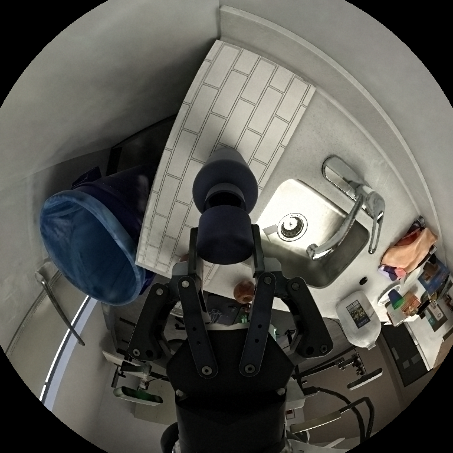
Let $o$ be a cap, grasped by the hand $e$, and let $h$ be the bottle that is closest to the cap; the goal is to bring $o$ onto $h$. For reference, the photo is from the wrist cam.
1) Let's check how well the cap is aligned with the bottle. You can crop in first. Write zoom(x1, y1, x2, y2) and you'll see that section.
zoom(170, 170, 290, 290)
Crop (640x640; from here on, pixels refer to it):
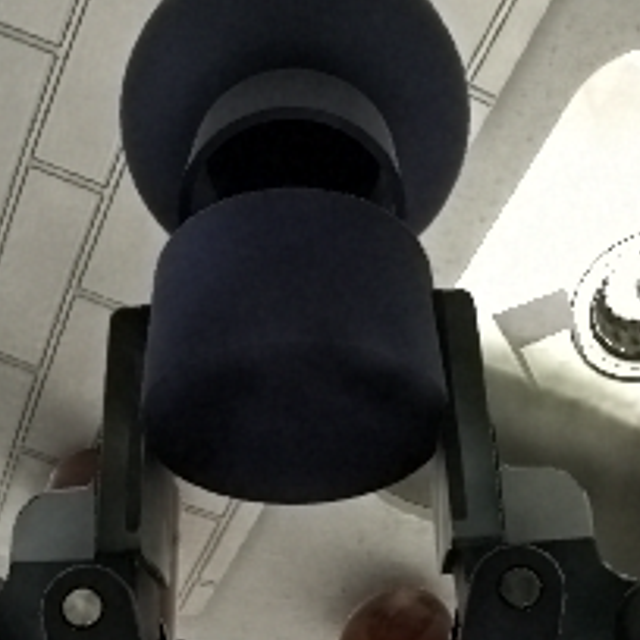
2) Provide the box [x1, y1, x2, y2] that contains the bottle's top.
[177, 106, 405, 313]
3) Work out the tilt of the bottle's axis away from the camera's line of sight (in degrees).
25 degrees
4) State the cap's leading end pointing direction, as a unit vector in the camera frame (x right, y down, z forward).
[-0.02, -0.77, 0.64]
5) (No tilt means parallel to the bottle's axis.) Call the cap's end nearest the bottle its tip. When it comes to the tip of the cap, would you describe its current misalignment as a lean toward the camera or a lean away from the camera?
Toward
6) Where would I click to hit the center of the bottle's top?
[292, 215]
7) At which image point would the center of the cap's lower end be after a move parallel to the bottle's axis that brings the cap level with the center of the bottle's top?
[293, 254]
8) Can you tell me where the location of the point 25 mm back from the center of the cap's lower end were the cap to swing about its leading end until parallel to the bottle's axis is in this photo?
[290, 377]
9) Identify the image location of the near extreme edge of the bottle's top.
[295, 105]
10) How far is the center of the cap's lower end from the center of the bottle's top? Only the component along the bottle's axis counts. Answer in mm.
10.1 mm
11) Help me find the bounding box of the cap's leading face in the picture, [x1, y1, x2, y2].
[154, 183, 431, 365]
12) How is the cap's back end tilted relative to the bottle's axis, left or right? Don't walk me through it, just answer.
Right
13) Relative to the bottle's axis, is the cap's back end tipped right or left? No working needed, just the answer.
Right
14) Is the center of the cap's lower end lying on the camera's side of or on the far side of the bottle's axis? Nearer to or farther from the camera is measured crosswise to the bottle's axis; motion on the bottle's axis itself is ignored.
Far side
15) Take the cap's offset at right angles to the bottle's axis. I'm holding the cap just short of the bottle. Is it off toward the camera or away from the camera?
It's off away from the camera.
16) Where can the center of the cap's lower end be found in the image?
[293, 284]
